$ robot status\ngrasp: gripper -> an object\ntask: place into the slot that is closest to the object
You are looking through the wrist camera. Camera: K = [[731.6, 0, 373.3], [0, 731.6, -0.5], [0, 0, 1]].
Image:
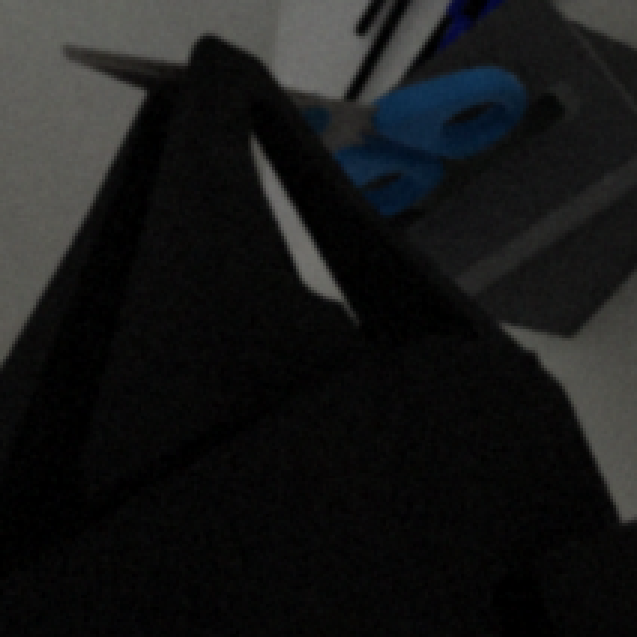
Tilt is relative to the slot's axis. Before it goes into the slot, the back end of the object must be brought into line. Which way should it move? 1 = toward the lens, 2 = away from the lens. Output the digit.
1
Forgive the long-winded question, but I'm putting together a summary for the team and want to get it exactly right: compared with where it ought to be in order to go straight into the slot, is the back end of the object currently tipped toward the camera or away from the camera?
Away
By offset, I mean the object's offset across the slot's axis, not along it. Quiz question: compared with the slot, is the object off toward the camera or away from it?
Away from it
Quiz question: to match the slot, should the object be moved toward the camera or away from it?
Toward it
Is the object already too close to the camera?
No
